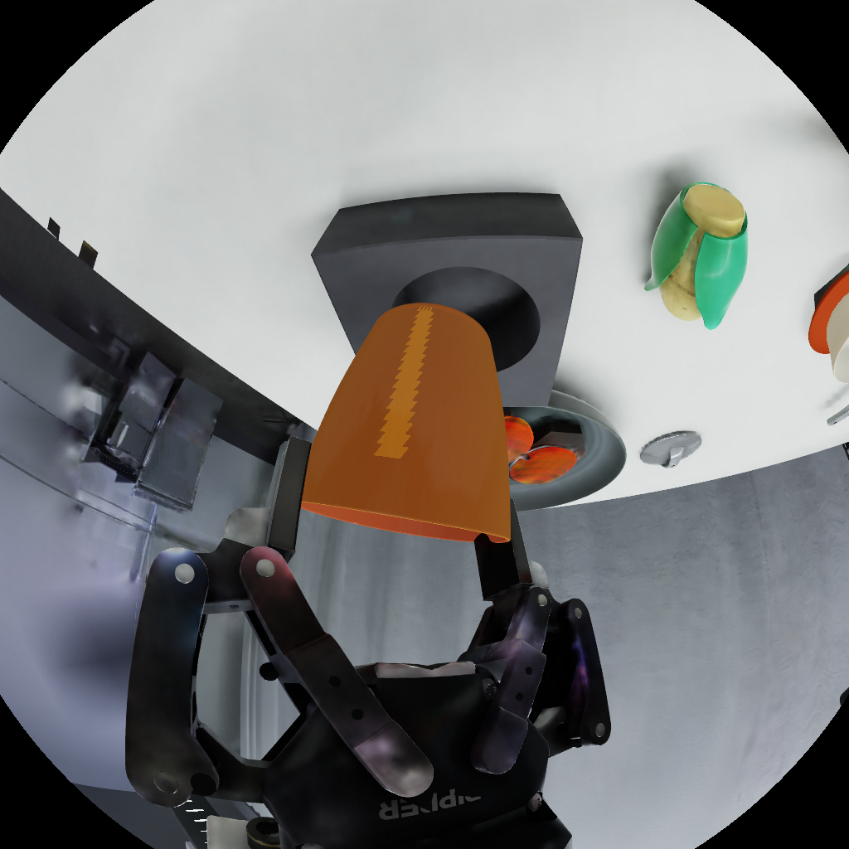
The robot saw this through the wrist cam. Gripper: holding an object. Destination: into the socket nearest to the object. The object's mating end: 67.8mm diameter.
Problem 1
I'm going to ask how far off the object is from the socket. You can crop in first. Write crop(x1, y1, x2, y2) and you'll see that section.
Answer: crop(220, 190, 660, 630)
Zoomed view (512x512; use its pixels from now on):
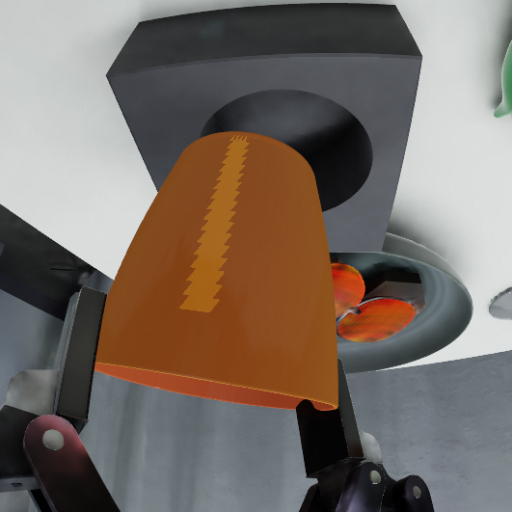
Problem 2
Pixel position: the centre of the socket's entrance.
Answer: (284, 162)
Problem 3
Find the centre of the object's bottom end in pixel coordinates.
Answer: (246, 175)
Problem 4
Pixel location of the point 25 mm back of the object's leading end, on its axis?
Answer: (236, 234)
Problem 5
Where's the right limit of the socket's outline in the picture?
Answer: (370, 171)
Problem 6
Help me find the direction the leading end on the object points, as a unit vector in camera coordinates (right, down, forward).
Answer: [0.15, -0.92, 0.36]
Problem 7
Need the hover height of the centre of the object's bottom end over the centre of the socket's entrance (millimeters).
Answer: 9.1
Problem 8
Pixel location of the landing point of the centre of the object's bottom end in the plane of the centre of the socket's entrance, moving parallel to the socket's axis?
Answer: (248, 158)
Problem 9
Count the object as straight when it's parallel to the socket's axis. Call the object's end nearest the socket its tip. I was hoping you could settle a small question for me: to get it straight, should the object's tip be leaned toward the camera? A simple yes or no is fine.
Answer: No
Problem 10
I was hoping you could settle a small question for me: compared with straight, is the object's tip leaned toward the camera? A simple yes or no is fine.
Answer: Yes
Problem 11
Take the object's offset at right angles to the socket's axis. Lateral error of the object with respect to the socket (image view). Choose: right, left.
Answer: Left
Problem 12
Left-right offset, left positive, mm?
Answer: 14.0 mm
